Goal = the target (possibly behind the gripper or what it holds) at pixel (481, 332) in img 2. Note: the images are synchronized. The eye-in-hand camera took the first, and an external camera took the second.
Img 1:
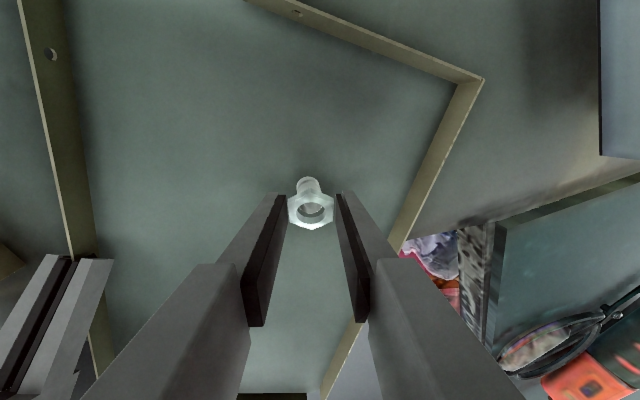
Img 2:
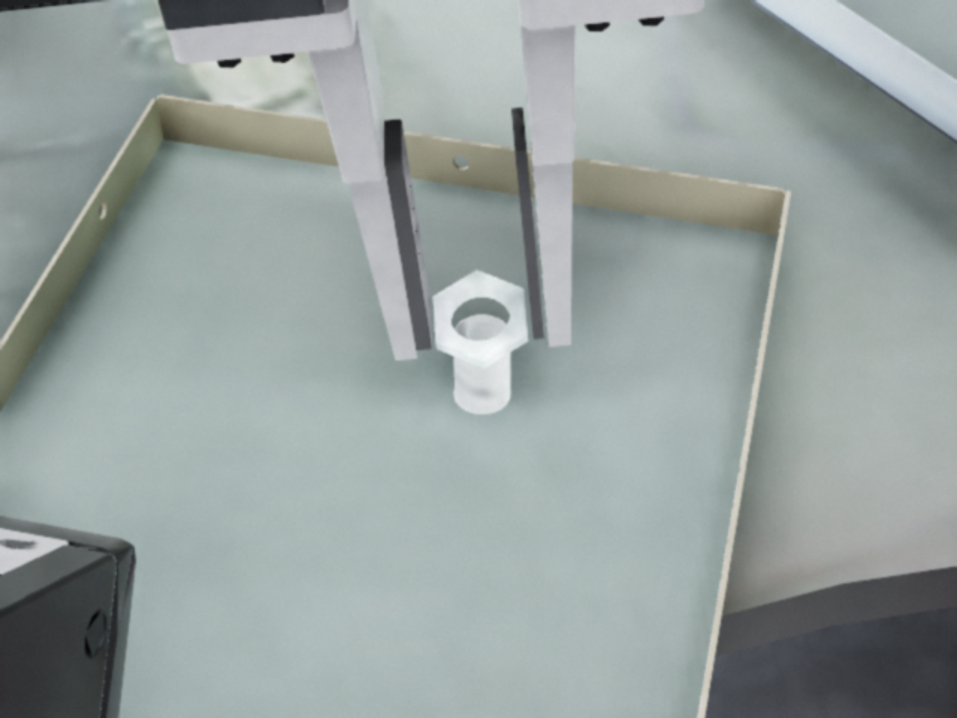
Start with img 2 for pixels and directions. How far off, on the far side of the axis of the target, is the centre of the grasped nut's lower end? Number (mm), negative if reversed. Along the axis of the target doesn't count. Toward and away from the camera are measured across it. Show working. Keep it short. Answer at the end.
Img 2: leading end at [480, 323], target at [481, 332]
Img 1: leading end at [310, 207], target at [310, 202]
Let g be the gap along the axis, d the offset away from img 2's camera, and s the offset to the right in img 2
s ≈ -0.1 mm
In img 2 it looks 1.8 mm out along the axis: 0.7 g + 0.72 d = 1.8
In img 1 it looks 1.9 mm out along the axis: 0.43 g - 0.89 d + 0.15 s = 1.9
Solving: g = 3.2 mm, d = -0.6 mm
So: -0.6
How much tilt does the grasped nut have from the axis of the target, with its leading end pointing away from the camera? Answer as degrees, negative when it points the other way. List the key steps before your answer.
If it were straight, the grasped nut would be seen about 44° from end-on
It's seen about 29° from end-on
Its back end leans 44 - 29 = 15° nearer to the camera, so its leading end points further from the camera
So: 15
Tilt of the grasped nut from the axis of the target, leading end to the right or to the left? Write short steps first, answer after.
Leading end at [480, 323]
10 mm back along its center line: [477, 296]
If it were straight, that would be at [480, 285]
The difference has a component of 3.3 px to the left
At about 5.45 px/mm, that's 3.3 / 5.45 = 0.6 mm
Its back end leans asin(0.6 / 10) = 3° that way, so its leading end points to the right
So: right
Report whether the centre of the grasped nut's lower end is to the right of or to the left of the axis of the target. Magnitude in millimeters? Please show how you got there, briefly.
Leading end at [480, 323], target at [481, 332]
Gap along the axis ≈ 3.2 mm
Pushed straight on, it lands at [481, 334]
Its miss has a component of 0.5 px to the left
Scale that way ≈ 5.26 px/mm
Offset = 0.5 / 5.26 = 0.1 mm
So: 0.1 mm left
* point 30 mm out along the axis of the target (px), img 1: [318, 248]
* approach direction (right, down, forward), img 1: [-0.11, -0.41, 0.91]
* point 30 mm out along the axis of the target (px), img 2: [480, 214]
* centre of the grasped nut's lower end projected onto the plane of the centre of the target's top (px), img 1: [310, 203]
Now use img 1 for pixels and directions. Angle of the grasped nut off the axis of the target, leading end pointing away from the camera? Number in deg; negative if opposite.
-15
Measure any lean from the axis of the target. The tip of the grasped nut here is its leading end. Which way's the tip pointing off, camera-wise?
Toward the camera.
